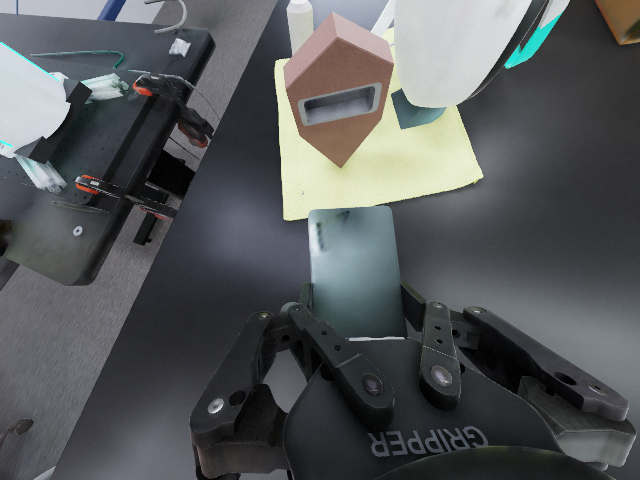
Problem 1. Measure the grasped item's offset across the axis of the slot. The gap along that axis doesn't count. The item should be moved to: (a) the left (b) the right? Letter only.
b
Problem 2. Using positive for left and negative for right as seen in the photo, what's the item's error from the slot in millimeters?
+9 mm
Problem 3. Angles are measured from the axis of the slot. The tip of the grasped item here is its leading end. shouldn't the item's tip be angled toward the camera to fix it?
no
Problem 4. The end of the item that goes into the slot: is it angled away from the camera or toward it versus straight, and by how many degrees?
Toward the camera, 3°
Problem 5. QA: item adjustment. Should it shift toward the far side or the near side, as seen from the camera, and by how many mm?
Far side, 10 mm
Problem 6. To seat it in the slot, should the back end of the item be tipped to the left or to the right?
right
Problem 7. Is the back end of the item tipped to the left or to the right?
left
